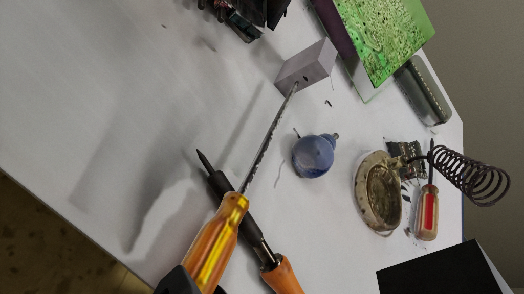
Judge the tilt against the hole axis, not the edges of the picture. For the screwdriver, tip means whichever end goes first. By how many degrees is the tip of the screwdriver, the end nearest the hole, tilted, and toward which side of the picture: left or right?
3° to the right

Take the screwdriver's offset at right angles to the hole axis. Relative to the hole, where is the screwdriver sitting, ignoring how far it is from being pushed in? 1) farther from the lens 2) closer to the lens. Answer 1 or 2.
1

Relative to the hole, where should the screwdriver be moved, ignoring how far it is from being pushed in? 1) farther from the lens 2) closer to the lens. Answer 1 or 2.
2

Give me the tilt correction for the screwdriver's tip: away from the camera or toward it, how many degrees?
Away from the camera, 2°

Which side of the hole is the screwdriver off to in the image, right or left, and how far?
Left, 5 mm
